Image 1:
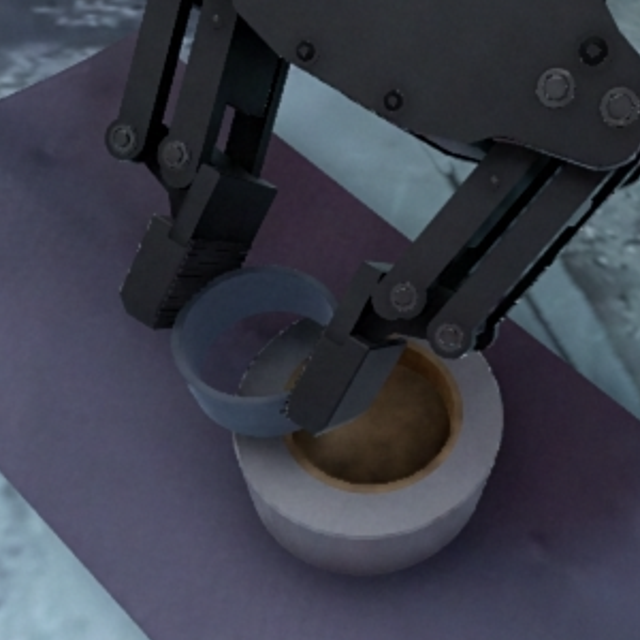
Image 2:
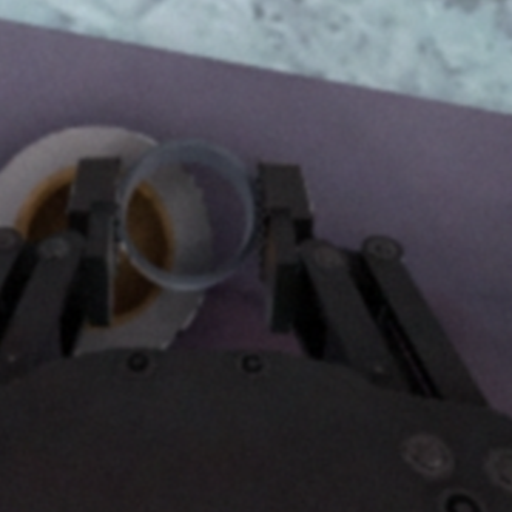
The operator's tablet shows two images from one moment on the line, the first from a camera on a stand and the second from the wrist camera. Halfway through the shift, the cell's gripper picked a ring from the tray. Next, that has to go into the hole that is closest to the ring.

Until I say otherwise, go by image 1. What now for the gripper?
Swing the ring's back end 3.2° right and 2.5° to the far side, pivoting on its leading end. Shift the ring 18.6 mm right and 10.1 mm to the near side. Then push it straight in.
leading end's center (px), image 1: (273, 367)
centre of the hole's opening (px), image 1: (374, 408)
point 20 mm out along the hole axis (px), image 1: (375, 358)
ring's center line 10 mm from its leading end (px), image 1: (264, 342)
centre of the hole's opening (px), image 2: (92, 244)
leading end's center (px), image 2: (185, 220)
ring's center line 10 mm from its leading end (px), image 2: (187, 213)
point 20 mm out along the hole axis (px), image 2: (83, 238)
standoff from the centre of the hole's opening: 3.1 mm
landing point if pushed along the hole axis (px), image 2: (185, 221)
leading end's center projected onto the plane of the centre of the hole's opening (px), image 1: (274, 374)
